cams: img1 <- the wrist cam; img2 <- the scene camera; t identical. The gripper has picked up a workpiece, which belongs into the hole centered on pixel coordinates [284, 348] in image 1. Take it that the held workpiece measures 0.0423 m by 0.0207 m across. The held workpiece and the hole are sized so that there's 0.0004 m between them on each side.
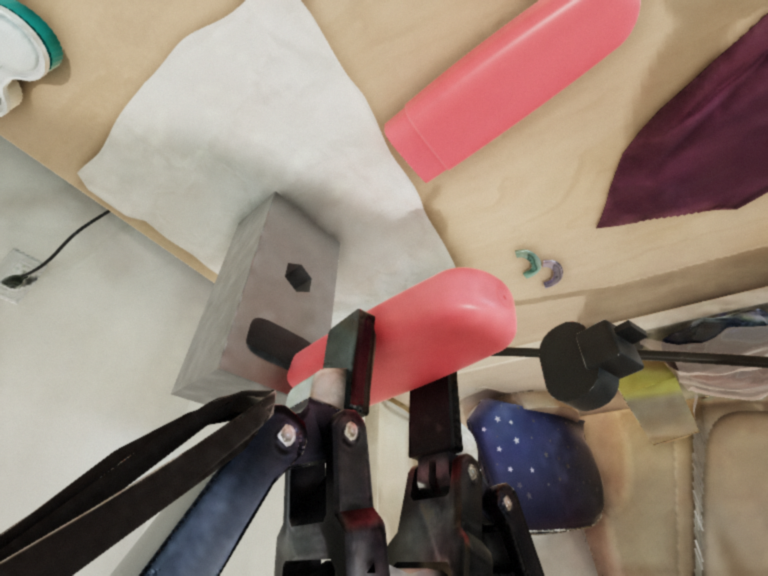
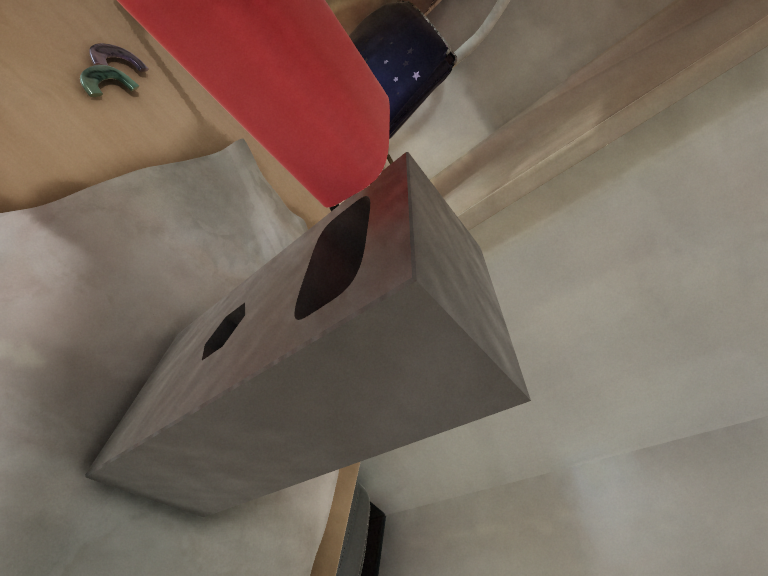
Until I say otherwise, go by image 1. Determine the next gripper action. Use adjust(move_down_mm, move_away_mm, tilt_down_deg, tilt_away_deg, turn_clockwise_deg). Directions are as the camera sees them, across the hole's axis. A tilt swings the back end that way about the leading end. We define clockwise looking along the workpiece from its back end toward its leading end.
adjust(-24.8, -5.9, 4, 12, -7)
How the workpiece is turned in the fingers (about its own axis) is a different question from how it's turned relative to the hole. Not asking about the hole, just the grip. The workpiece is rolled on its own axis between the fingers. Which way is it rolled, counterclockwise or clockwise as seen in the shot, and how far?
Clockwise, 4°
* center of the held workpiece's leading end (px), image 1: [326, 382]
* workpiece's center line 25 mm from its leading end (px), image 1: [354, 368]
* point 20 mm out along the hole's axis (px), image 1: [310, 334]
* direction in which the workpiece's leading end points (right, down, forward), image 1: [-0.63, 0.43, 0.64]
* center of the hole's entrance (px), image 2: [335, 249]
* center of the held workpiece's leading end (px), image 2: [357, 145]
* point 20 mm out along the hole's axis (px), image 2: [273, 189]
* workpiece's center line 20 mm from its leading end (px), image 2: [302, 77]
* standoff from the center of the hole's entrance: 12 mm
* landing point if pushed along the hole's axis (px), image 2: [385, 179]
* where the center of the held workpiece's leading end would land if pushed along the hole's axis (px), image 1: [310, 389]
